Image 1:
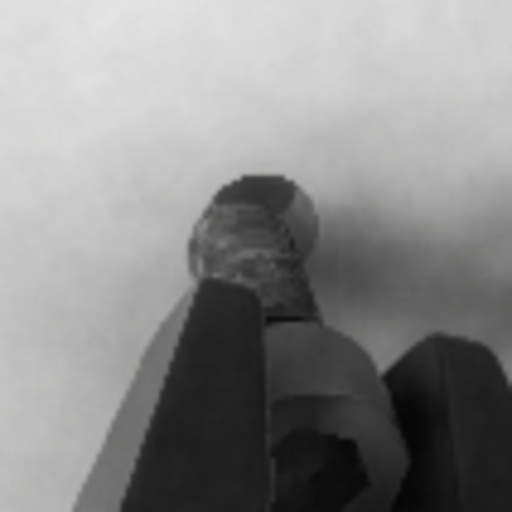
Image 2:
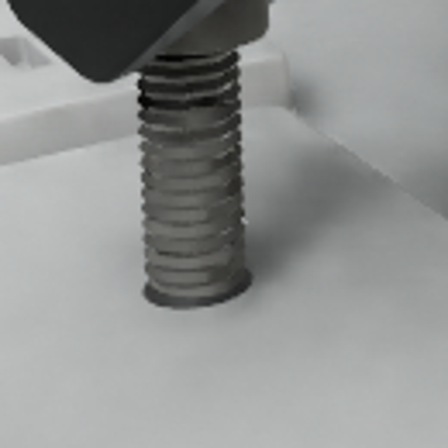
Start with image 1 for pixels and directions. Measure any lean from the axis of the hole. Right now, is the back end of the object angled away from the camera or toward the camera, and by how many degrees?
Away from the camera, 5 degrees
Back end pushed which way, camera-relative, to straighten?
Toward the camera.
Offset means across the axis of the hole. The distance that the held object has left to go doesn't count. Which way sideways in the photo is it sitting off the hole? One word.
left
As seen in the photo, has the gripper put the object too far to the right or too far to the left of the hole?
It has put it too far to the left.
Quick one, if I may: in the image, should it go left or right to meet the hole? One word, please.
right
